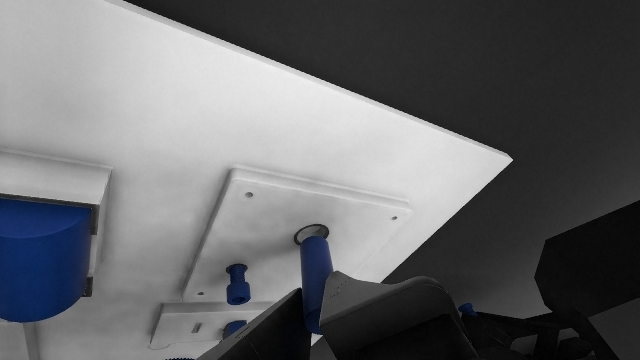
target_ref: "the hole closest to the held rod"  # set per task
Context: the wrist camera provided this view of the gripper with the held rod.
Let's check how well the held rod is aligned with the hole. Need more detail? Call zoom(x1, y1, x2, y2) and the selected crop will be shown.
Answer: zoom(240, 190, 390, 340)
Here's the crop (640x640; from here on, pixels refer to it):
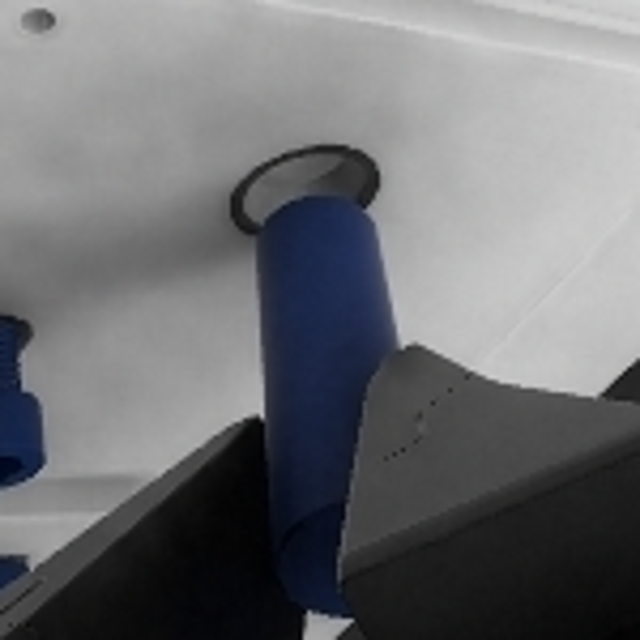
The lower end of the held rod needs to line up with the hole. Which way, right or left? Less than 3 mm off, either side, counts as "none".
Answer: none
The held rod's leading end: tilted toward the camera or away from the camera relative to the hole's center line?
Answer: away
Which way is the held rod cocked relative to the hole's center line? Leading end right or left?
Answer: right
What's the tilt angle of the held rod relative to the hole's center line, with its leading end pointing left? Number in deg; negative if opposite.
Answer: -5.1
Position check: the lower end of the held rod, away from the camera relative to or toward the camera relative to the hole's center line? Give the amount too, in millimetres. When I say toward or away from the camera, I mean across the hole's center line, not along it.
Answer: 0.2 mm toward
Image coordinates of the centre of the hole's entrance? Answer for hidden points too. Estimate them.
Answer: [305, 194]
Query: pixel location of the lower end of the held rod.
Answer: [317, 243]
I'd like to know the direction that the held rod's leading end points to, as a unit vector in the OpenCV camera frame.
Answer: [-0.10, -0.42, 0.90]
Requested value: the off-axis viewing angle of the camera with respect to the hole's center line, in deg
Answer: 56.2
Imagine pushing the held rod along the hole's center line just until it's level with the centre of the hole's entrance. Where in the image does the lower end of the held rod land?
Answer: [303, 194]
